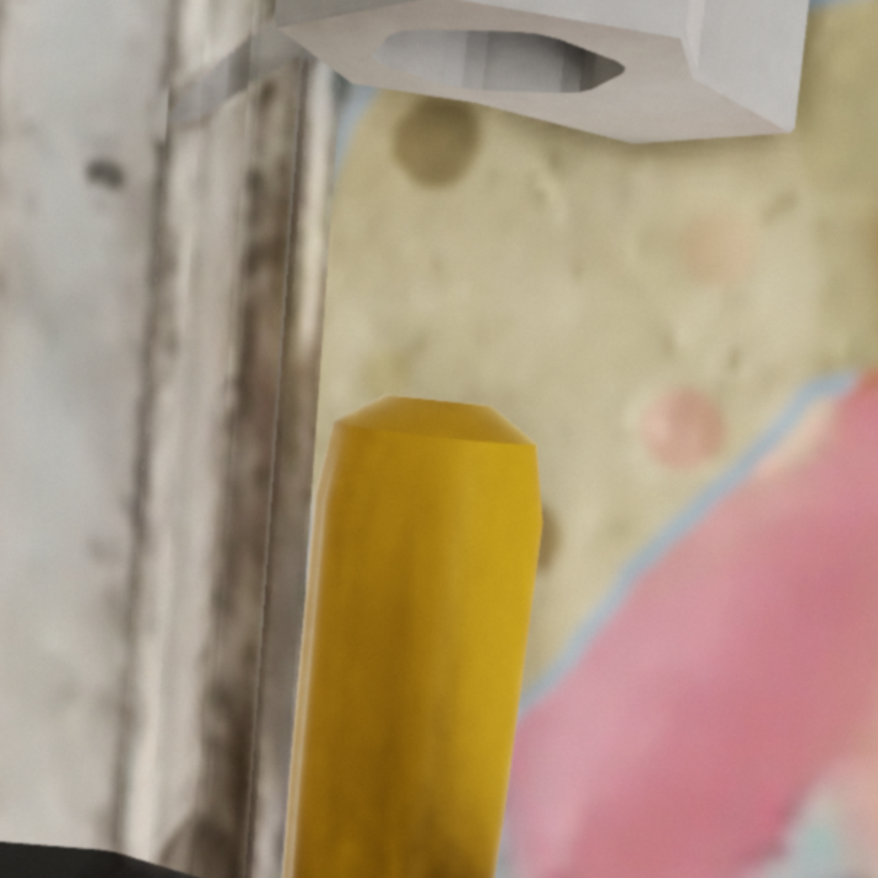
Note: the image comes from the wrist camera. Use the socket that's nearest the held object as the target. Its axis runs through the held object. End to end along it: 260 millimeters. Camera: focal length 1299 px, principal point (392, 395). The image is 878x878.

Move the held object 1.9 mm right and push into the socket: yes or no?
Yes. It's already straight, so go ahead.
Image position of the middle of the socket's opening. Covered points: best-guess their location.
(495, 63)
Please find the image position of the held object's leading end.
(438, 400)
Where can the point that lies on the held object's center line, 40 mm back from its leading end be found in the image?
(391, 824)
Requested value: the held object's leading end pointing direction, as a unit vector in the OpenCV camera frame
[0.11, -0.99, -0.02]
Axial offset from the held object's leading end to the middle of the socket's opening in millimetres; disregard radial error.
31.5 mm
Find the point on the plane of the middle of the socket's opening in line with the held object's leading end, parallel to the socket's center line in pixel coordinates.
(475, 62)
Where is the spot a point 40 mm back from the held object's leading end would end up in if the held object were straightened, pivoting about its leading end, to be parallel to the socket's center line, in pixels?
(393, 824)
